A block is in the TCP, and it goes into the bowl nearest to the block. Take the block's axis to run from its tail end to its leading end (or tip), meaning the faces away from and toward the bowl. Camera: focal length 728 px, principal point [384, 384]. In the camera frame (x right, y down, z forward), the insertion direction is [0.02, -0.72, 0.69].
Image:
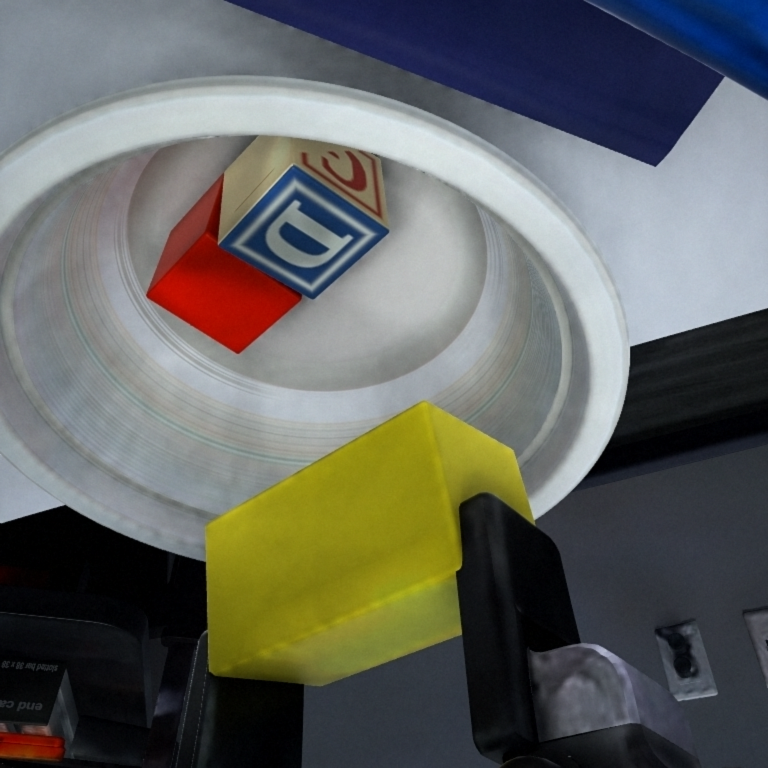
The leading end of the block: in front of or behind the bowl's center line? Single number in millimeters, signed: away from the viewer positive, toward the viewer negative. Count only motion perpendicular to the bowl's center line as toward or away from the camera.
-16.8
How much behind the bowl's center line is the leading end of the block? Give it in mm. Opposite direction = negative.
-16.8
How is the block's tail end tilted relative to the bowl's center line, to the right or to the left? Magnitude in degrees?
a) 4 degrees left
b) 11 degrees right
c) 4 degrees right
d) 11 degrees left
b
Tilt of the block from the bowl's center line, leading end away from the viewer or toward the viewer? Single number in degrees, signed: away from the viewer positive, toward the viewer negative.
-8
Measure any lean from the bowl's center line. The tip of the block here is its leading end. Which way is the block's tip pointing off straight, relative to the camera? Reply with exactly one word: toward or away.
toward
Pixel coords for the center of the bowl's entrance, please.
[286, 410]
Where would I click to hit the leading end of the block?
[356, 486]
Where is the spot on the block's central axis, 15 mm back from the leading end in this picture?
[367, 561]
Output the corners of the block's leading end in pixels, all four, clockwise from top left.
[203, 523], [424, 396], [514, 448], [306, 550]
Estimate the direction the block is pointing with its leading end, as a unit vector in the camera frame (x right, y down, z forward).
[-0.16, -0.82, 0.55]
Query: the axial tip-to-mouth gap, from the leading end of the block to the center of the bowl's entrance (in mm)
31.8
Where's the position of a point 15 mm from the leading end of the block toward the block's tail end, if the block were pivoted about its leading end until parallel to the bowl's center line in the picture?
[352, 555]
